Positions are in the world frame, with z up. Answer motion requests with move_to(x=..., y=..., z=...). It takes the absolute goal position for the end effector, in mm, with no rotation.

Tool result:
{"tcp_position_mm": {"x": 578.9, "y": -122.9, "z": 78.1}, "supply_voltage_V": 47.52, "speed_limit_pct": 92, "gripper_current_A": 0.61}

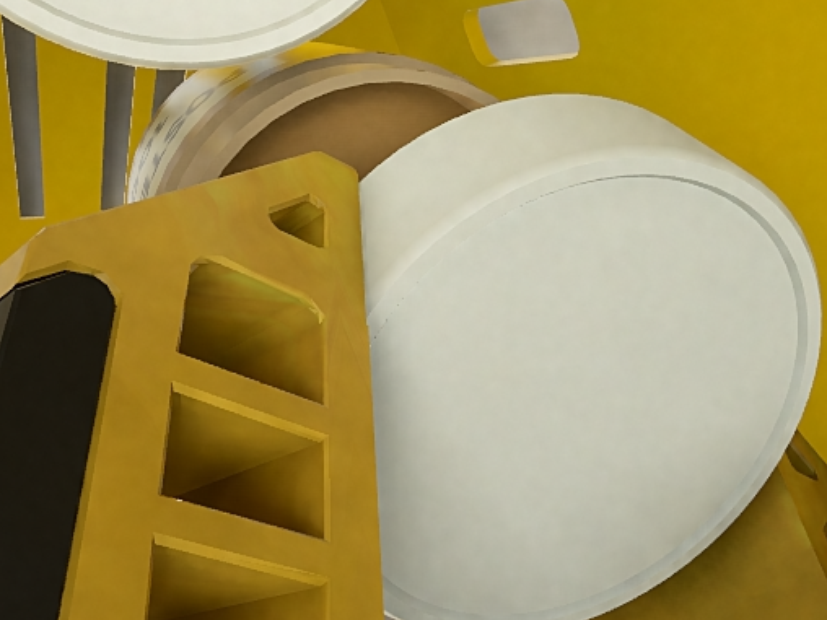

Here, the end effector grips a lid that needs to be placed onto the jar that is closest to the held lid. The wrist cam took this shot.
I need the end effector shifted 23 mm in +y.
move_to(x=578.9, y=-99.9, z=78.1)
